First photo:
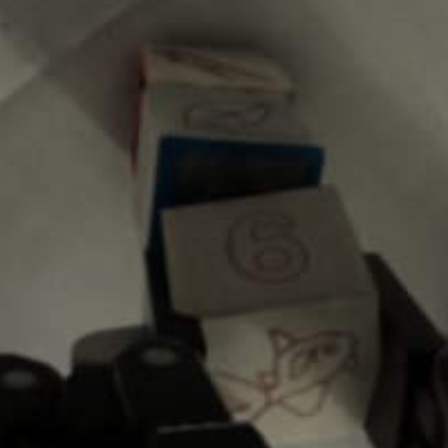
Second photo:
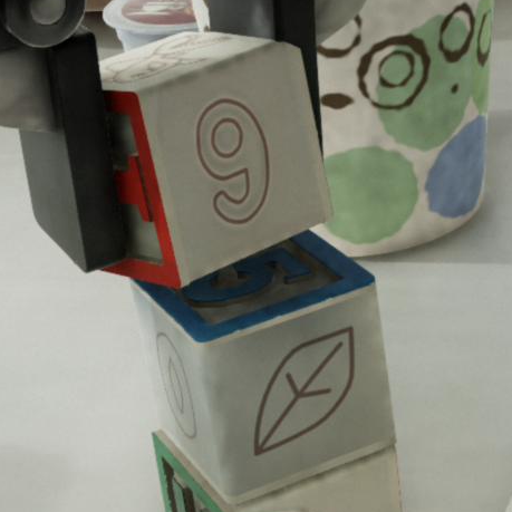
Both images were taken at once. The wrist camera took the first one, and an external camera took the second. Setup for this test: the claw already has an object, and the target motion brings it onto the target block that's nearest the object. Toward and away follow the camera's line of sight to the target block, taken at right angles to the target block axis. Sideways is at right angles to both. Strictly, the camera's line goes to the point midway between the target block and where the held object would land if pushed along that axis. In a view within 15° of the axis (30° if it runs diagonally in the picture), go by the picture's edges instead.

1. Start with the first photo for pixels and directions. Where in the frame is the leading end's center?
(253, 261)
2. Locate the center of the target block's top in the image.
(232, 216)
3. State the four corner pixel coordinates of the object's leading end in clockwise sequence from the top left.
(159, 207), (333, 181), (340, 311), (181, 333)
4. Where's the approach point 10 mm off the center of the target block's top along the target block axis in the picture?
(242, 241)
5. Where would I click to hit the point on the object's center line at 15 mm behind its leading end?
(267, 316)
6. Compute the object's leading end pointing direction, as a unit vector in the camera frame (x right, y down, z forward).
[0.01, -0.52, 0.85]
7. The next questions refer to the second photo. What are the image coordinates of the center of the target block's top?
(247, 273)
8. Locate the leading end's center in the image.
(201, 242)
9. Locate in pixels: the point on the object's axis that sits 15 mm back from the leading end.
(180, 151)
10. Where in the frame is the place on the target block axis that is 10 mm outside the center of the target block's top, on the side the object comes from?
(238, 214)
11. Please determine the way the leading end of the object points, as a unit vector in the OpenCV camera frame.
[0.22, 0.93, 0.29]
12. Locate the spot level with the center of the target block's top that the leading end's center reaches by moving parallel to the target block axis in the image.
(205, 265)
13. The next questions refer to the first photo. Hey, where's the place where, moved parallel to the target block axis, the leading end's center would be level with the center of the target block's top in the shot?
(249, 251)
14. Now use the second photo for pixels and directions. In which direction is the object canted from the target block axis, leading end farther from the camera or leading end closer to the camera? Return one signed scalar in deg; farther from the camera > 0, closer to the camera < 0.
-9
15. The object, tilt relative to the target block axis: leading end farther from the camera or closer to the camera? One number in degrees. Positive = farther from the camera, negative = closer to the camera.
-9
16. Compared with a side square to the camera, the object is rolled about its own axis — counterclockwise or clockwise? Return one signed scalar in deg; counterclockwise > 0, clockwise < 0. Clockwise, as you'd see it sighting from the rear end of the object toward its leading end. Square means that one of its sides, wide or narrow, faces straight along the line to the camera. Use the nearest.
34
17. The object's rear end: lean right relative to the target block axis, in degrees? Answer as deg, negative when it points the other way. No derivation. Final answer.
-3
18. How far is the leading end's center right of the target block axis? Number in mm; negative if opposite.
-6.2
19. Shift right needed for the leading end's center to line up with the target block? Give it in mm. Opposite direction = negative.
6.2
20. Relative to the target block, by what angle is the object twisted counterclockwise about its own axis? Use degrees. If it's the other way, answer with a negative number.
15
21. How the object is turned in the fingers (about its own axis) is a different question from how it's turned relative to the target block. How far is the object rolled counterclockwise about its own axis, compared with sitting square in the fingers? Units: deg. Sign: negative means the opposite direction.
12
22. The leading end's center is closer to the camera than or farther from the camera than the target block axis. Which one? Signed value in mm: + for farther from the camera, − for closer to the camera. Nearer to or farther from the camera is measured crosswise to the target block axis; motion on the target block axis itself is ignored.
5.1
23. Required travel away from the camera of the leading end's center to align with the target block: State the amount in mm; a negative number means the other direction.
-5.1
